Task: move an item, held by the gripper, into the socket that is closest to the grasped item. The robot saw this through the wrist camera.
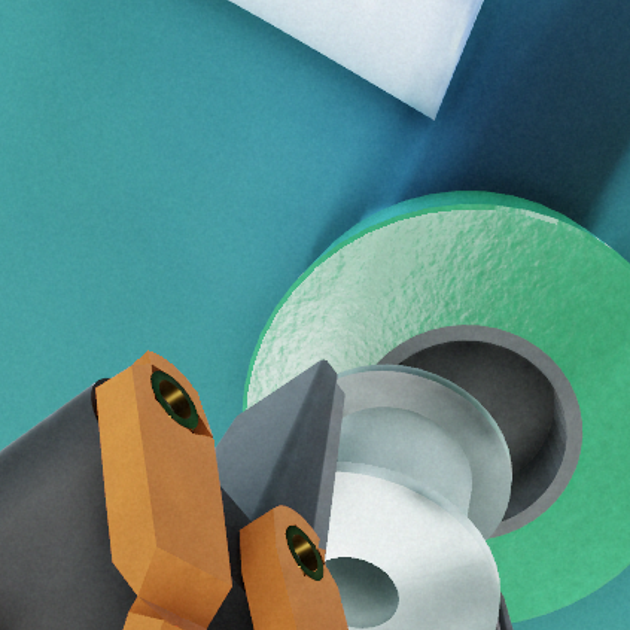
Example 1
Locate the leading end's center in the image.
[394, 469]

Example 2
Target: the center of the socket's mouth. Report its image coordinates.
[464, 438]

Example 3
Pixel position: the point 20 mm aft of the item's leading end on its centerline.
[376, 525]

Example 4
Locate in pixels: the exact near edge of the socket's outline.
[469, 340]

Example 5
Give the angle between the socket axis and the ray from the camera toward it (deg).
22°

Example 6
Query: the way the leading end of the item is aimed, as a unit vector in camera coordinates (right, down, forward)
[0.20, -0.50, 0.84]

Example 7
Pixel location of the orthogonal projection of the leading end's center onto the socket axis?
[467, 494]

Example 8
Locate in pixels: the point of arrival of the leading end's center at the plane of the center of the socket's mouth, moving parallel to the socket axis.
[402, 417]

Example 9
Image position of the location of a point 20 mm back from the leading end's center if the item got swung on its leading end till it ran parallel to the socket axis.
[388, 512]

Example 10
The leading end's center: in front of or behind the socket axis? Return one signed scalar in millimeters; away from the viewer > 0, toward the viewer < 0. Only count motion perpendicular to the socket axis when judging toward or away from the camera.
-5.0

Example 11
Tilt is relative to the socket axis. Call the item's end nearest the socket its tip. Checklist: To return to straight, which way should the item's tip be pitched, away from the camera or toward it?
The tip should be pitched 9° away from the camera.

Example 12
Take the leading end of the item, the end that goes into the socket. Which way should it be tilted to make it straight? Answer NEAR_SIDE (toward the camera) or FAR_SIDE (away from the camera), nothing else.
FAR_SIDE

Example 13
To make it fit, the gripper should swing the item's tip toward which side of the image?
Left

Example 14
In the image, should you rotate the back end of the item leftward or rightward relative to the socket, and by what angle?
Rightward, 7°

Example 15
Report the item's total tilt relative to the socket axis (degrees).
11°
